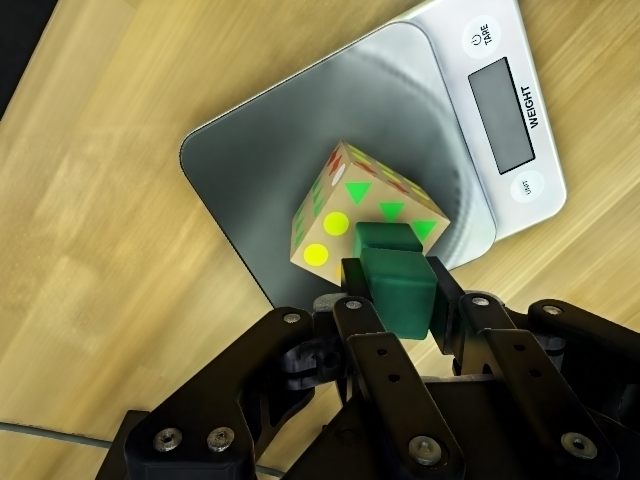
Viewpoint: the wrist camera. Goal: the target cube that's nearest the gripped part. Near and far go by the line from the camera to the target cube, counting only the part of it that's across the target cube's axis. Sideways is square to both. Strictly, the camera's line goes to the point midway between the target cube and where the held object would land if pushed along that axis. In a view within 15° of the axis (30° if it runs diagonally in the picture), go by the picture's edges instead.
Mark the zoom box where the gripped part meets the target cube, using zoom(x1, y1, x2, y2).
zoom(300, 180, 440, 320)
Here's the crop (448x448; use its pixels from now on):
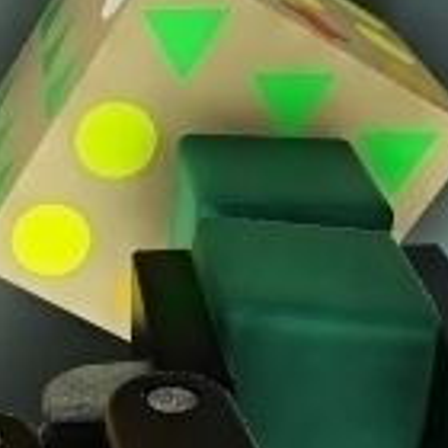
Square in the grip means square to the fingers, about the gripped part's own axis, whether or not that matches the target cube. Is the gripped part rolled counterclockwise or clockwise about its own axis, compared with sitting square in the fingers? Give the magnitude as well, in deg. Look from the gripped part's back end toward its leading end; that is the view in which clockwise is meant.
Clockwise, 7°
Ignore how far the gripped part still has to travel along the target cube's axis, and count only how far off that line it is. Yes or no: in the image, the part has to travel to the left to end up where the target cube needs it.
No
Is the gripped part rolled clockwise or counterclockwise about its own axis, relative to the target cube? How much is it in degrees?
Clockwise, 4°
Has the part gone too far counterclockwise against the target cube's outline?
No
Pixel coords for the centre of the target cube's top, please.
(288, 295)
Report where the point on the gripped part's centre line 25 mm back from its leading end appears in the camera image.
(318, 415)
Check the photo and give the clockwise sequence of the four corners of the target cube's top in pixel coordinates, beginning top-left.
(201, 204), (398, 210), (369, 380), (183, 375)
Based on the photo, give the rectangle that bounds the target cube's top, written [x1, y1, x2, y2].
[183, 204, 398, 380]
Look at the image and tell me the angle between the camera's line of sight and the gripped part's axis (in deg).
31°
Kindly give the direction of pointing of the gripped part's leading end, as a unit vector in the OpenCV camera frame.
[-0.03, -0.40, 0.91]
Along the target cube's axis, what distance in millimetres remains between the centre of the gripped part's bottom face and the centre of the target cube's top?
3 mm
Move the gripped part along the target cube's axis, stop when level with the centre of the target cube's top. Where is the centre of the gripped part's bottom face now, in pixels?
(273, 297)
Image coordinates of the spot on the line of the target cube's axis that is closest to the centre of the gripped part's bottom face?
(292, 305)
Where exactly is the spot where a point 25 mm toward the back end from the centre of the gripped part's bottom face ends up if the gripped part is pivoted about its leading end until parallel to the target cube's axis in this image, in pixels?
(318, 417)
